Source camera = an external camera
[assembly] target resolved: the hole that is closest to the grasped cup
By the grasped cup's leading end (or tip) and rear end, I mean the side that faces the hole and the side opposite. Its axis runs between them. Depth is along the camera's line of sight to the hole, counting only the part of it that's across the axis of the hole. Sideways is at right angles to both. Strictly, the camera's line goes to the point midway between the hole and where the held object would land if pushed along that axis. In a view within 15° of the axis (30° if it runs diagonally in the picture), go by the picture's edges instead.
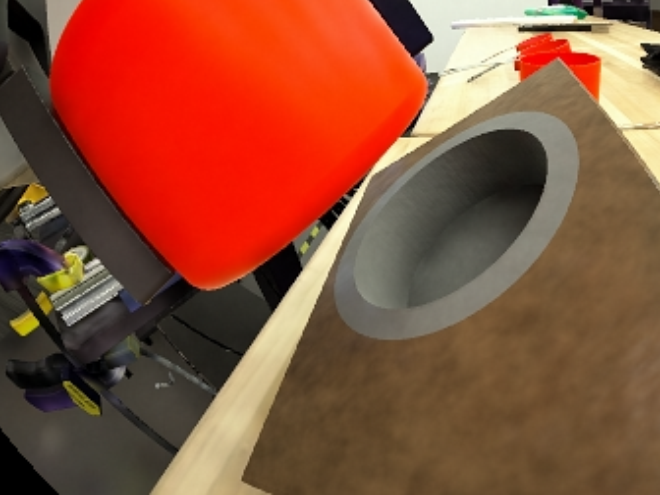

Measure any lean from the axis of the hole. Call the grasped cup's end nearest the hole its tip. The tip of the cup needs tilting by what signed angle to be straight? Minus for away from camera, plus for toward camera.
-5°

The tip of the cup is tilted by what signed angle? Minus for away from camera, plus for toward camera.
+5°

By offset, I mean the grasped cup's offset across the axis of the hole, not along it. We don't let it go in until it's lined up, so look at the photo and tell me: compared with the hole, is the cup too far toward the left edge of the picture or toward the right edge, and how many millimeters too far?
Toward the left edge, 15.0 mm

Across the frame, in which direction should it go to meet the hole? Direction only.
right

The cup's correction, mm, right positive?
15.0 mm

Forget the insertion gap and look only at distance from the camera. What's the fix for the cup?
Move it away from the camera.
